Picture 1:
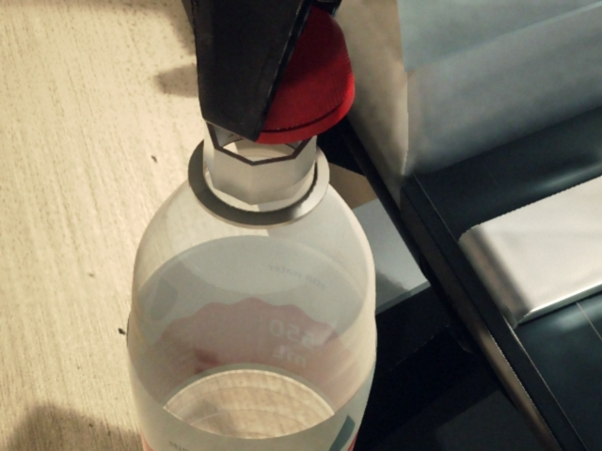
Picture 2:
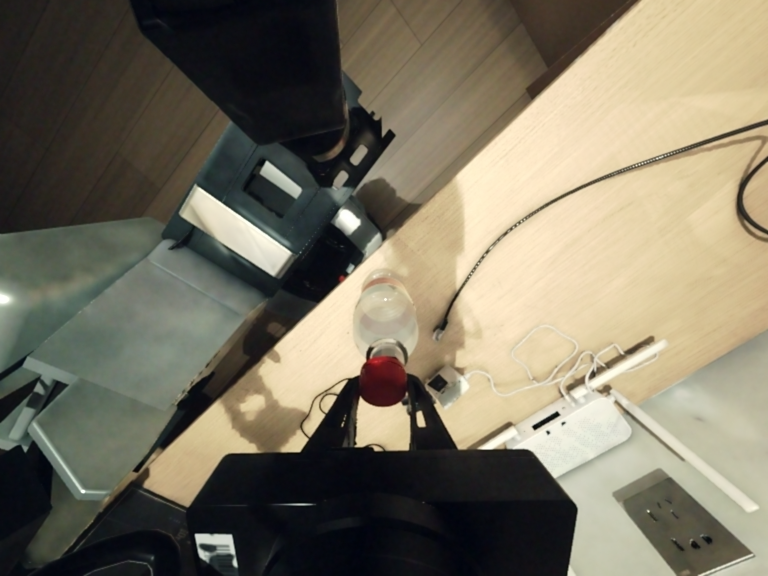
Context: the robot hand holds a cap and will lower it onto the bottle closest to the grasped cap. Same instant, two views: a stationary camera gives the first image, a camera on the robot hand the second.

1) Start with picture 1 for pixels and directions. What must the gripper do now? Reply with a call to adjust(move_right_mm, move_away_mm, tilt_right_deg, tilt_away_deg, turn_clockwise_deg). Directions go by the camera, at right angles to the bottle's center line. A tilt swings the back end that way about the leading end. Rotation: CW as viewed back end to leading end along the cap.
adjust(-5.7, -1.1, 12, -6, 0)
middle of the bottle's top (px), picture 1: [260, 124]
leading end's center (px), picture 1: [286, 99]
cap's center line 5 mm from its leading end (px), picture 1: [282, 81]
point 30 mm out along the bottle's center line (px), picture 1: [263, 25]
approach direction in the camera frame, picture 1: [-0.04, 0.64, 0.77]
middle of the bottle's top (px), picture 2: [387, 370]
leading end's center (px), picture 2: [382, 372]
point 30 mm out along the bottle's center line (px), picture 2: [389, 403]
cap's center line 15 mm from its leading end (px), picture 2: [382, 392]
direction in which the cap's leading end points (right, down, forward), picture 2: [-0.01, -0.52, 0.85]
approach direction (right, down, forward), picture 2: [-0.02, -0.31, 0.95]
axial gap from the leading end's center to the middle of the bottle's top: 7 mm
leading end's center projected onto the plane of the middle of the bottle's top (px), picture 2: [382, 365]
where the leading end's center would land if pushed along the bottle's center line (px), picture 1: [285, 121]

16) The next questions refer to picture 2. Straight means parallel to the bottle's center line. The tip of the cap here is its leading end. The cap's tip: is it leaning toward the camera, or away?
toward

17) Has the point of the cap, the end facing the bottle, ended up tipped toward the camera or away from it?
Toward the camera

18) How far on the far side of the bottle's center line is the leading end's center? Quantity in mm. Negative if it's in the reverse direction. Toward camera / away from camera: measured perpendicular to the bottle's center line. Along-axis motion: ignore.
-5

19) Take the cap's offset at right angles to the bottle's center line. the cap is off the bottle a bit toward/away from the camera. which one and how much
toward, 5 mm
